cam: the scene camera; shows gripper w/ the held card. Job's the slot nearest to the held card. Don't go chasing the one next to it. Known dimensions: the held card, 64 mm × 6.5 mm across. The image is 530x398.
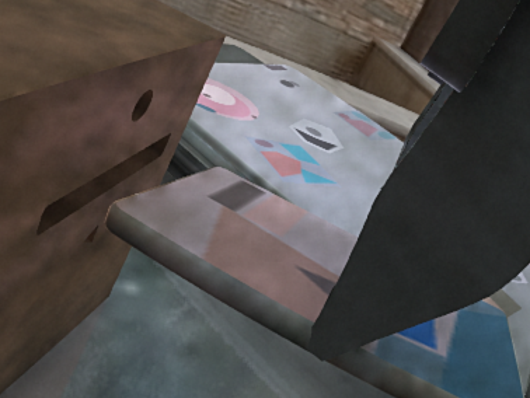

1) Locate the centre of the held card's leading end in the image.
(167, 189)
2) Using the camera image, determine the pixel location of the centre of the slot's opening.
(114, 176)
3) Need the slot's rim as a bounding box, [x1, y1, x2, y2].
[35, 132, 172, 237]
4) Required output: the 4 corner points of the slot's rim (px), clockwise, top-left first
(43, 207), (172, 132), (162, 155), (35, 237)
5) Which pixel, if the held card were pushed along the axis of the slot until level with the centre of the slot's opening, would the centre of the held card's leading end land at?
(127, 163)
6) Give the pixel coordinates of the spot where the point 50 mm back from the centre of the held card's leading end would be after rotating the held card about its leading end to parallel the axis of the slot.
(319, 283)
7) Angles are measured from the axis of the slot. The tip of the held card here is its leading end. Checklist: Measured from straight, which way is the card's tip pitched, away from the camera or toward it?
The tip is pitched 9° away from the camera.
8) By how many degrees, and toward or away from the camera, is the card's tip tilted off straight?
9 degrees, away from the camera.
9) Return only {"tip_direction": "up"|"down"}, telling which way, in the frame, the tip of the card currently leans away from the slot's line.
{"tip_direction": "down"}
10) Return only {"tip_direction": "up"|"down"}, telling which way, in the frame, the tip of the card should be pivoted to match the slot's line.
{"tip_direction": "up"}
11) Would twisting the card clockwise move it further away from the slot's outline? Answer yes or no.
Yes
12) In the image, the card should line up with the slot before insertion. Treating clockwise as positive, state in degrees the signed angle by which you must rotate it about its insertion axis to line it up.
-8°
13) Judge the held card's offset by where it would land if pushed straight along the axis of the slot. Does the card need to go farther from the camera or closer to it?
Closer to the camera, by 4 mm.
